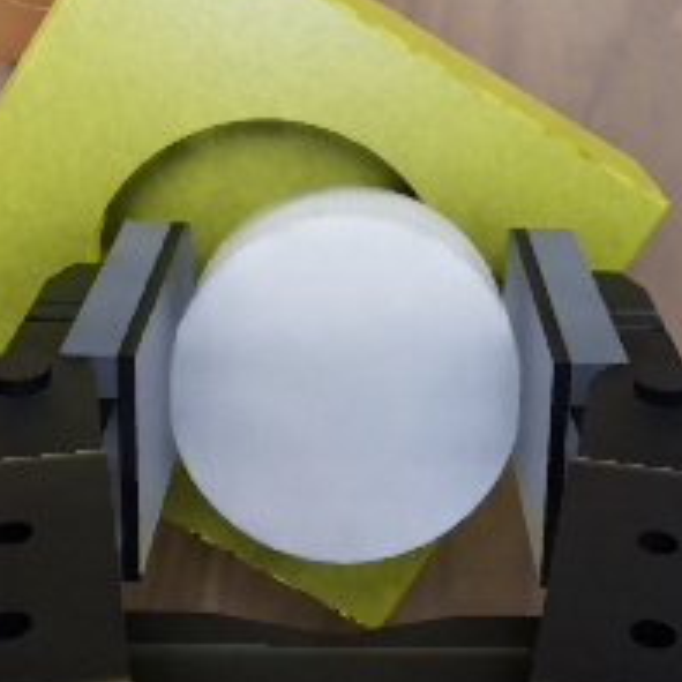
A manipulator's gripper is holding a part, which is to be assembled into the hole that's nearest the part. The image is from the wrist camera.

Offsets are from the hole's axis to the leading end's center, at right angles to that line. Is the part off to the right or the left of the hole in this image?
The right
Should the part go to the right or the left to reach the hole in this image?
The left
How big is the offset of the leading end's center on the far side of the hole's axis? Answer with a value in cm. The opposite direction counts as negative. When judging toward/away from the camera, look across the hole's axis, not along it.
0.35
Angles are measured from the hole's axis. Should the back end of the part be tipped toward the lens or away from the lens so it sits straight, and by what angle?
Away from the lens, 5.9°
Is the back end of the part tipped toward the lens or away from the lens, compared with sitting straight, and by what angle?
Toward the lens, 5.9°
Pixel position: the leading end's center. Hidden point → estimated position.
(347, 342)
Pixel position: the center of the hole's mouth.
(267, 297)
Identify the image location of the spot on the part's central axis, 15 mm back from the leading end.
(345, 382)
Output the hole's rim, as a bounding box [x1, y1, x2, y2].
[82, 118, 449, 466]
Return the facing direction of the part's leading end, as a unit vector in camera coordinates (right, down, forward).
[-0.02, -0.11, 0.99]
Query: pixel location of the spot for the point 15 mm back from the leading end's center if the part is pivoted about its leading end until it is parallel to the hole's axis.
(347, 397)
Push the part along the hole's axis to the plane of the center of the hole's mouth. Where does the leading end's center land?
(346, 329)
